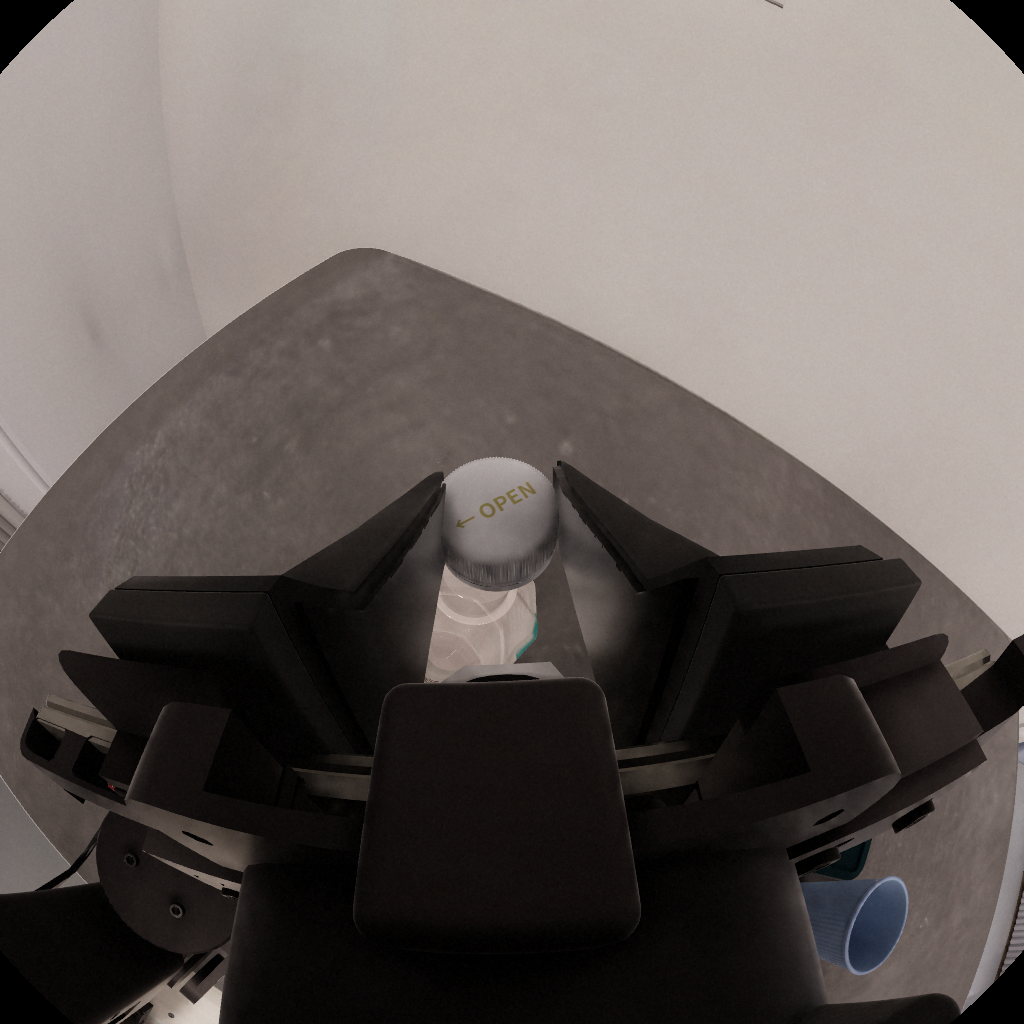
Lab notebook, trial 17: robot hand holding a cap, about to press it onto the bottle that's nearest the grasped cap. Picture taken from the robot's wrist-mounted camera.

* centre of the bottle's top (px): (479, 566)
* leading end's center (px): (497, 538)
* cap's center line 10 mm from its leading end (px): (495, 517)
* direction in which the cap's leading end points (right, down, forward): [0.02, 0.54, 0.84]
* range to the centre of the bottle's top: 14.9 cm
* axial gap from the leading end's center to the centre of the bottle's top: 31.4 mm
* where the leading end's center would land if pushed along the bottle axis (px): (480, 582)
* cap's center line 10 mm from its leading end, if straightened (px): (504, 519)

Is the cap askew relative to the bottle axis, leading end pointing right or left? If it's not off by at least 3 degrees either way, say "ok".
right

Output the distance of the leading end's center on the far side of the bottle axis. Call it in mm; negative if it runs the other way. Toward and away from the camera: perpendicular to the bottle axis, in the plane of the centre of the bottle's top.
-5.2

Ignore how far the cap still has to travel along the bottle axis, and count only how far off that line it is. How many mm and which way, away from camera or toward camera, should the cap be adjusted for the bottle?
5.2 mm away from the camera.
